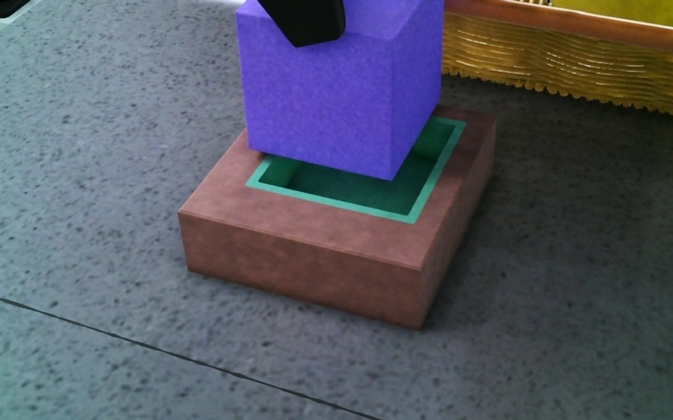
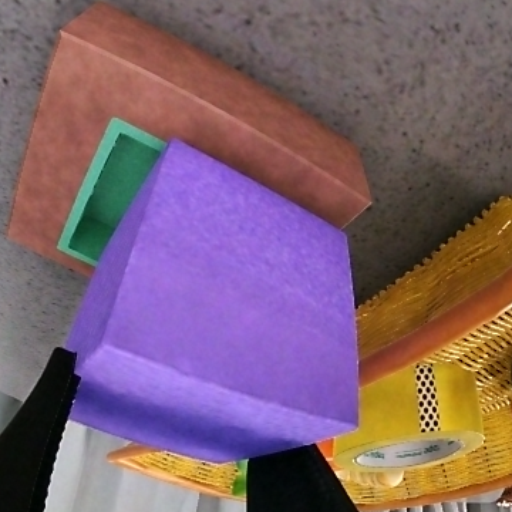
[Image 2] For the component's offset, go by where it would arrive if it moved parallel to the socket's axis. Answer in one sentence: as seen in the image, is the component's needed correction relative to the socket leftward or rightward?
Its needed correction is leftward.
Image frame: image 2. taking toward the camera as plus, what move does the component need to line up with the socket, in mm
-5 mm
